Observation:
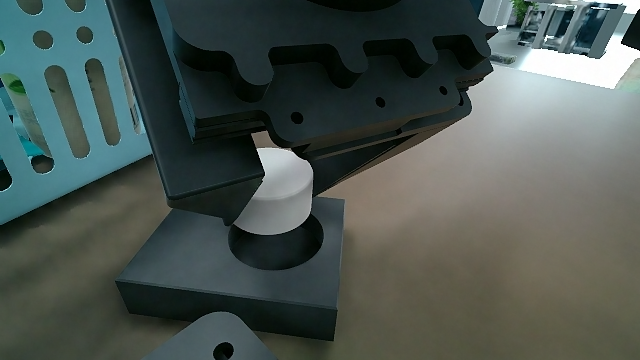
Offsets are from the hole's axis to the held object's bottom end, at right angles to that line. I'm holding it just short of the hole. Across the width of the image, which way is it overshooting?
To the left.
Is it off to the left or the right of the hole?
left
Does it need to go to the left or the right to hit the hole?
right
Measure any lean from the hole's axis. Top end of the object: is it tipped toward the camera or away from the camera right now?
toward
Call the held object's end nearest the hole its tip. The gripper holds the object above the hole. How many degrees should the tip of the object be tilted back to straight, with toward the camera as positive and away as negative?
+4°
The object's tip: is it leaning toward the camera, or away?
away
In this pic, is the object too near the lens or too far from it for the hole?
Too far
